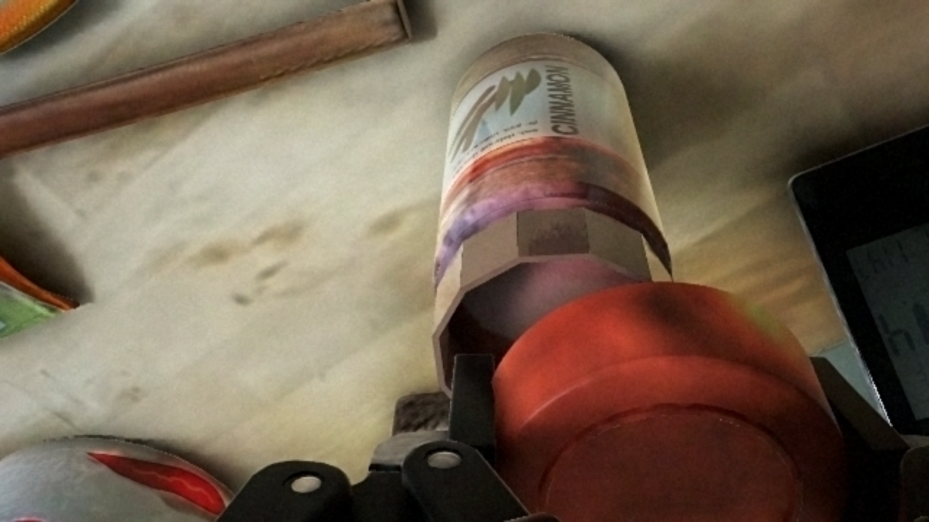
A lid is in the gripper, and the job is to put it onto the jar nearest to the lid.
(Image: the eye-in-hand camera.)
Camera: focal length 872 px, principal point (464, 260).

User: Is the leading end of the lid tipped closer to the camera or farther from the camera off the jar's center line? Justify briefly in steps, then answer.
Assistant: If it were straight, the lid would be seen about 45° from end-on
It's seen about 41° from end-on
Its tail end leans 45 - 41 = 4° closer to the camera, so its leading end points farther from the camera
Answer: farther
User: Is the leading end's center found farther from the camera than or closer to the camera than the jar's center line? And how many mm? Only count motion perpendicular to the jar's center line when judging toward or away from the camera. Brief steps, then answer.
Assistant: Leading end at (648, 418), jar at (557, 356)
Gap along the axis ≈ 23.2 mm
Pushed straight on, it lands at (632, 335)
Its miss has a component of 12.6 px closer to the camera
Scale that way ≈ 3.83 px/mm
Offset = 12.6 / 3.83 = 3.3 mm
Answer: closer, 3.3 mm
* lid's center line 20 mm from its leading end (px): (667, 502)
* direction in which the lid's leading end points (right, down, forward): [0.03, -0.50, 0.86]
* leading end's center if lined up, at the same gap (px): (563, 440)
